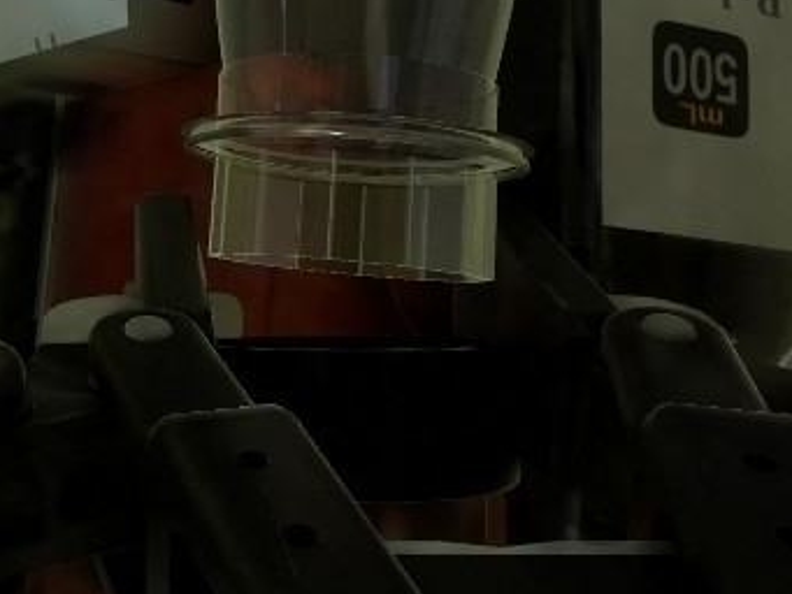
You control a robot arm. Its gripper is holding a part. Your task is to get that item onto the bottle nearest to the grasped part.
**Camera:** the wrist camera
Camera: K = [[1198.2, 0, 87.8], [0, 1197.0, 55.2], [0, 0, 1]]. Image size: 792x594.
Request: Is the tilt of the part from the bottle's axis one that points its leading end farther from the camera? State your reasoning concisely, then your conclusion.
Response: If it were straight, the part would be seen about 90° from end-on
It's seen about 93° from end-on
Its back end leans 93 - 90 = 3° farther from the camera, so its leading end points closer to the camera
So: No

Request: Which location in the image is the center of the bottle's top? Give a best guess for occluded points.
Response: x=344, y=267

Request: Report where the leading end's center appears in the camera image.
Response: x=344, y=341

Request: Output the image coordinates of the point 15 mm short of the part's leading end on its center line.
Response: x=349, y=467

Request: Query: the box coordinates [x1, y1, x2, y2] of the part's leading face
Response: [182, 334, 517, 350]

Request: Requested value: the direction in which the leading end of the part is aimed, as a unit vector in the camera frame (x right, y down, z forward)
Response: [0.00, -0.98, 0.19]

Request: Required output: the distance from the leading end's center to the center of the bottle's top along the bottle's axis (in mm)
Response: 8.9 mm

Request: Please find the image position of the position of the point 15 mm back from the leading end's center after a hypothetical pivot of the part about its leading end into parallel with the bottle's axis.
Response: x=337, y=466

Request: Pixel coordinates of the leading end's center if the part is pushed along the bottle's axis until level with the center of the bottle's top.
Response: x=349, y=268

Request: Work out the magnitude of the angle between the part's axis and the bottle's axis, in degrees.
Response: 6°
